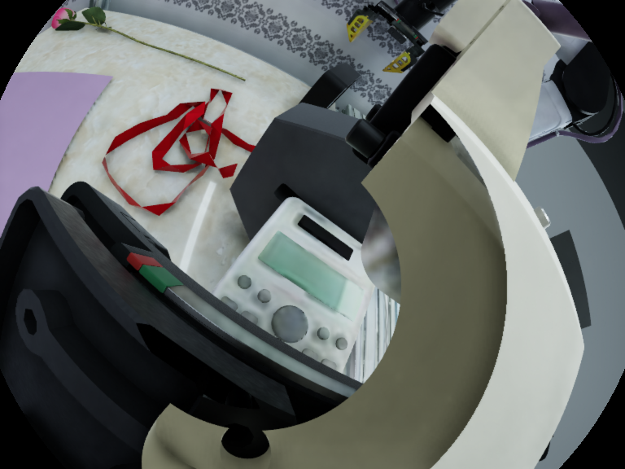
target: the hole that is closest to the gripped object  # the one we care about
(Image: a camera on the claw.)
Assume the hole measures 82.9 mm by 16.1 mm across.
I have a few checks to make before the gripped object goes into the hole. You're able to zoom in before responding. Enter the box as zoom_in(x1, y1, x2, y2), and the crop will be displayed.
zoom_in(200, 140, 440, 380)
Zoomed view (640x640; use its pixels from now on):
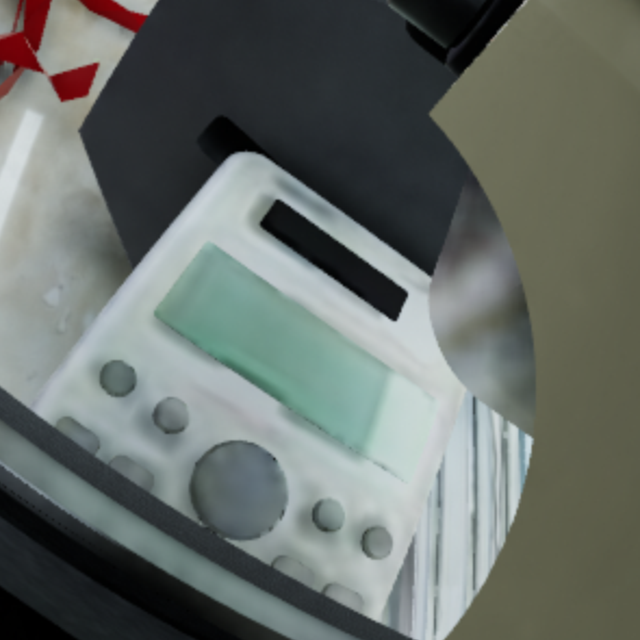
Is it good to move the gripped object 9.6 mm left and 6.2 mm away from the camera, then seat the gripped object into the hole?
No. Twist the gripped object 11.4° clockwise, as seen from its tail end. Then make that move, and guide it straight in.
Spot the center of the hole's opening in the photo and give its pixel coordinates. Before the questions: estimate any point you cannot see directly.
(323,234)
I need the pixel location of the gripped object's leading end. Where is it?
(362,241)
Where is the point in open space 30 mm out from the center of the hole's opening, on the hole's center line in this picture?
(275,319)
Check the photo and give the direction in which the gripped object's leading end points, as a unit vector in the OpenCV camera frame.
[0.42, -0.67, 0.61]
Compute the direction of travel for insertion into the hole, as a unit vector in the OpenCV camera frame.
[0.40, -0.68, 0.62]
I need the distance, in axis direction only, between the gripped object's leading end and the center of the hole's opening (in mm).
1.2
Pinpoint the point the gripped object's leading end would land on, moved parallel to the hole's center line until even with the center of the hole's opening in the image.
(363,238)
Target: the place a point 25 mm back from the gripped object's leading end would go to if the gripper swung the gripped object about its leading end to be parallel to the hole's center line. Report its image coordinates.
(325,314)
